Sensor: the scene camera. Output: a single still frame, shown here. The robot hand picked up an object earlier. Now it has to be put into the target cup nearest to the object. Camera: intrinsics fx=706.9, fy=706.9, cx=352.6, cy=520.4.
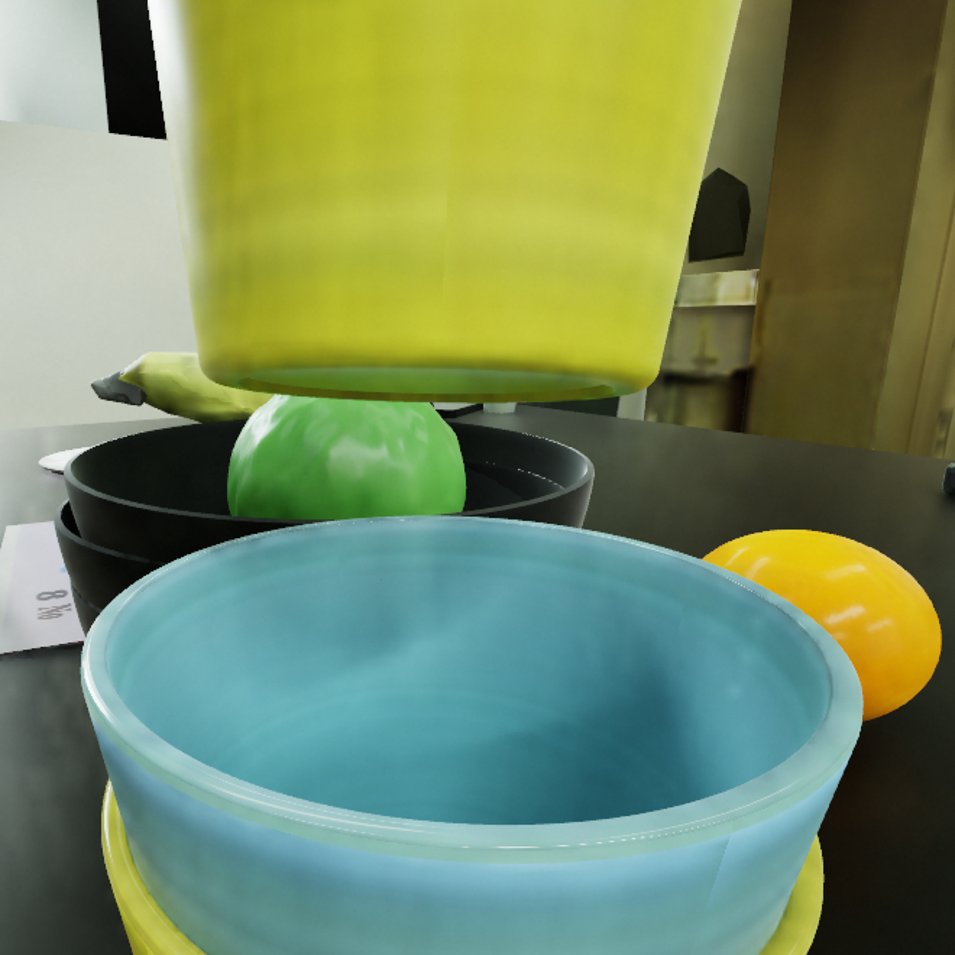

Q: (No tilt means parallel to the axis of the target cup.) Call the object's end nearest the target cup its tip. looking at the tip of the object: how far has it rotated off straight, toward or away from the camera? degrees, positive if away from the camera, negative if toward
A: -9.4°
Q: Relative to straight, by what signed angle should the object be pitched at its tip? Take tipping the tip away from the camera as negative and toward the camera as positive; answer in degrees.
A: -9.4°
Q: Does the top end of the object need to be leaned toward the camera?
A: Yes
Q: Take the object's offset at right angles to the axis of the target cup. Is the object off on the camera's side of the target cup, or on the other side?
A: the other side
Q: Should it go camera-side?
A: Yes.
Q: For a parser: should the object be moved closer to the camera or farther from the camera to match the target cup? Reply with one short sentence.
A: It should be moved closer to the camera.
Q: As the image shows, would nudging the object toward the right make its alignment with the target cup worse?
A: No
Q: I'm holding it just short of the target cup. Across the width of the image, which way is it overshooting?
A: To the left.
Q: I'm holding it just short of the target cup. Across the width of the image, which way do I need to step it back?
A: To the right.
